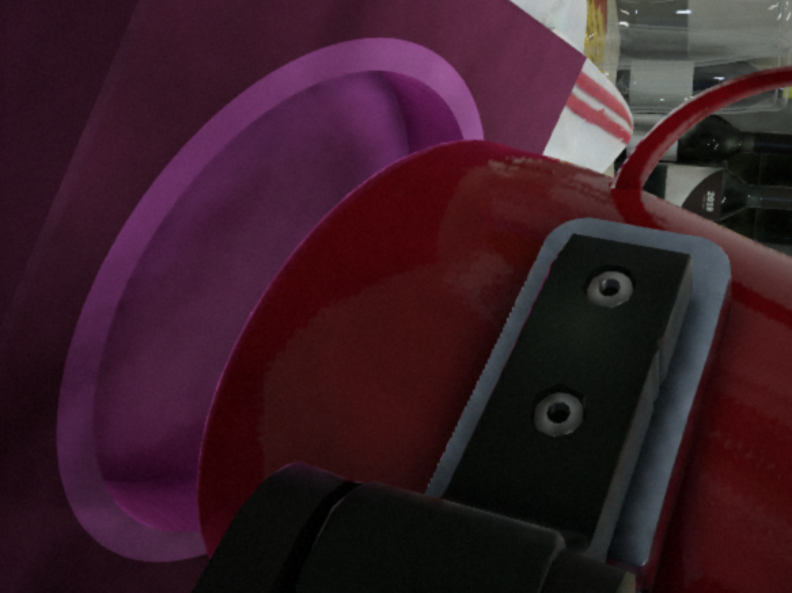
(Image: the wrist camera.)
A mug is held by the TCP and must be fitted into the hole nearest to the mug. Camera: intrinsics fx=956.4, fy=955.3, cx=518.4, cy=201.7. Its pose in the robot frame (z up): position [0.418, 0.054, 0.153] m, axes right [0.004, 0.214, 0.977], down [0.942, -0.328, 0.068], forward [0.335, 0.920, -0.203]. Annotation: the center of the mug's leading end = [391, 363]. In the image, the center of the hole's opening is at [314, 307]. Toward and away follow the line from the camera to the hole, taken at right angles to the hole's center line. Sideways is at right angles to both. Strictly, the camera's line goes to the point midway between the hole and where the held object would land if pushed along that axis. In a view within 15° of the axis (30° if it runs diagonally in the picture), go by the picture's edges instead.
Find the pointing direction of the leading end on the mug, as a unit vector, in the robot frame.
[-0.19, 0.40, -0.90]

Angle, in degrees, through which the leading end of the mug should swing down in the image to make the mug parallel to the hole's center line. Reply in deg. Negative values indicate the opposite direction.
0

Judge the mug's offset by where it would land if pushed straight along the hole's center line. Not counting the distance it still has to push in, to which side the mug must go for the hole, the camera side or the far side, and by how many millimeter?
To the camera side, 1.8 mm.

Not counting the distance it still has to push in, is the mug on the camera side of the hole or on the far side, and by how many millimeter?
On the far side, 1.8 mm.

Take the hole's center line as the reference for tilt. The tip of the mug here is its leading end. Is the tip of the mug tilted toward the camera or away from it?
away

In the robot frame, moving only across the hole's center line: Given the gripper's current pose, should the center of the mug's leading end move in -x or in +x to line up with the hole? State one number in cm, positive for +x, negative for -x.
-0.19

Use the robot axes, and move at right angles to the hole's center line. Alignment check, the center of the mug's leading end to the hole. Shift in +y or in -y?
-y

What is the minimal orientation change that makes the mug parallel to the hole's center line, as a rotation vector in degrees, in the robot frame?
[-2, 2, 1]
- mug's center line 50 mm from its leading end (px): [660, 531]
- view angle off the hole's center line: 57°
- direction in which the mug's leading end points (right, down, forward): [-0.79, -0.37, 0.48]
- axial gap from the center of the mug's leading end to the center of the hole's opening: 1.71 cm
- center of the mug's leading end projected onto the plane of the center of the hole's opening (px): [315, 315]
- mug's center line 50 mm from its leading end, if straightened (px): [663, 536]
